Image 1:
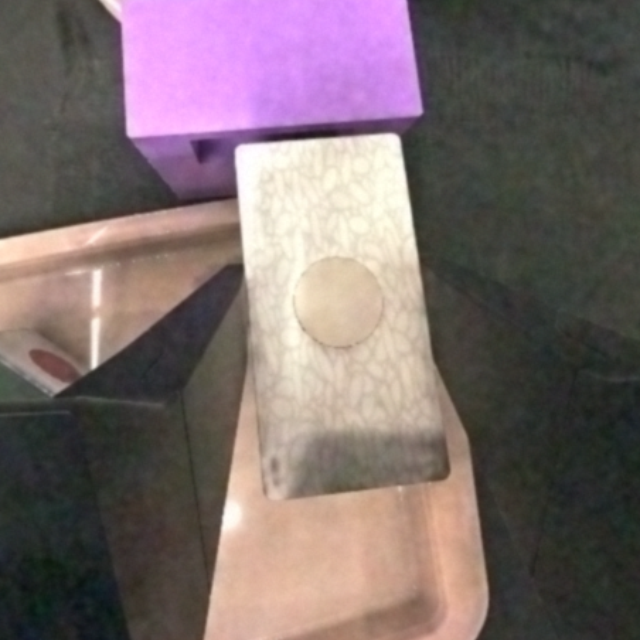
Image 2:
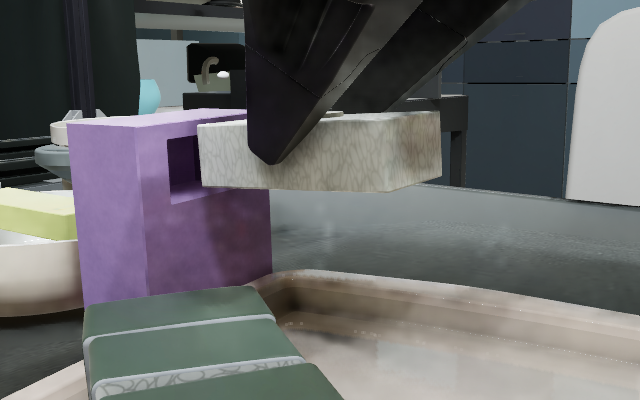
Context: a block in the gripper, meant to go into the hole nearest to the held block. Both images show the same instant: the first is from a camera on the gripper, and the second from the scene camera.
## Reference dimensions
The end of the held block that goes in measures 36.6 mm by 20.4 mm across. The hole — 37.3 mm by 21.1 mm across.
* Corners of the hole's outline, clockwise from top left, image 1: (189, 140), (355, 127), (339, 153), (199, 164)
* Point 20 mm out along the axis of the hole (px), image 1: (279, 228)

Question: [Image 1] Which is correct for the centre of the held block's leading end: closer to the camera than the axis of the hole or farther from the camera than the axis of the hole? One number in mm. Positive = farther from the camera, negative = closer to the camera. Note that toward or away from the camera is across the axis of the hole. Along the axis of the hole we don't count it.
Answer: -2.7

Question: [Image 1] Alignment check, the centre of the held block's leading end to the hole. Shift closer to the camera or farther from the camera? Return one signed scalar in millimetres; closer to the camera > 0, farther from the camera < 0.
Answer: -2.7
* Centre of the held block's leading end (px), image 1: (312, 152)

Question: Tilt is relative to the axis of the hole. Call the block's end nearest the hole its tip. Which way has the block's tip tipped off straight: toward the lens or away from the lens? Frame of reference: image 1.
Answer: Away from the lens, by 3°.
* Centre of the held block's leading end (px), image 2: (233, 150)
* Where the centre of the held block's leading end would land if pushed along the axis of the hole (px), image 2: (227, 150)

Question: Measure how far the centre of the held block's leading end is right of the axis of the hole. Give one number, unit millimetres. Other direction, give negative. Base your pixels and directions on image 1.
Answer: 9.7

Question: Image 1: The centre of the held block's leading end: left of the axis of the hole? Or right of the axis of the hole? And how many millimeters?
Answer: 9.7 mm right
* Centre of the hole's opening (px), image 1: (271, 147)

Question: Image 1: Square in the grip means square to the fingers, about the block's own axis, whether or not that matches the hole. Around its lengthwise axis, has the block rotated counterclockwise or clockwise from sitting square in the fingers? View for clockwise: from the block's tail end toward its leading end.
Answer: Clockwise
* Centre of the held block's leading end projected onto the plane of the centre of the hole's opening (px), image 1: (311, 139)
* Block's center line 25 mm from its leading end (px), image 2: (291, 150)

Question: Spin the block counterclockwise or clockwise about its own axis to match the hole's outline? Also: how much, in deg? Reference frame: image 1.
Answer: 1° counterclockwise
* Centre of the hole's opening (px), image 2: (209, 164)
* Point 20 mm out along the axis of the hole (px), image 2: (254, 168)
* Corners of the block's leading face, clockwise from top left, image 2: (193, 125), (264, 117), (268, 172), (199, 187)
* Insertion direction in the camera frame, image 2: [-0.83, -0.09, 0.55]
